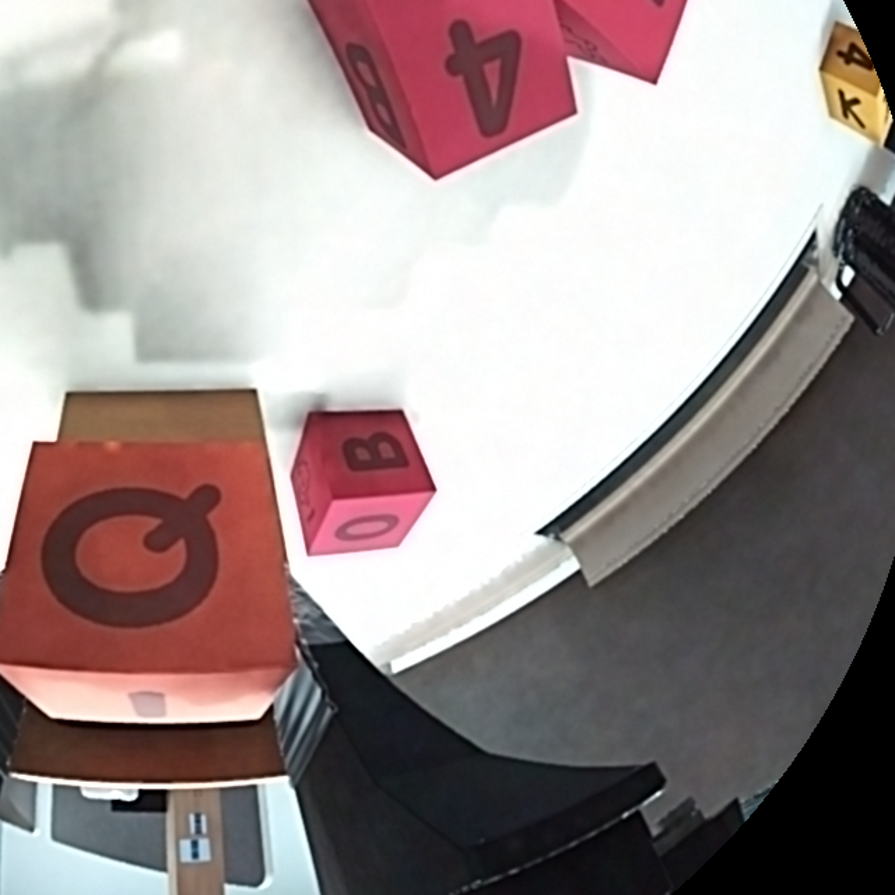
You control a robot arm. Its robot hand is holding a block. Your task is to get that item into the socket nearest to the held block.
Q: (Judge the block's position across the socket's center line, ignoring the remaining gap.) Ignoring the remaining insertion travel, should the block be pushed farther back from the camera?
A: Yes.
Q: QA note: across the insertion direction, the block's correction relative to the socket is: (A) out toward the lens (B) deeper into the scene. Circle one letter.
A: B
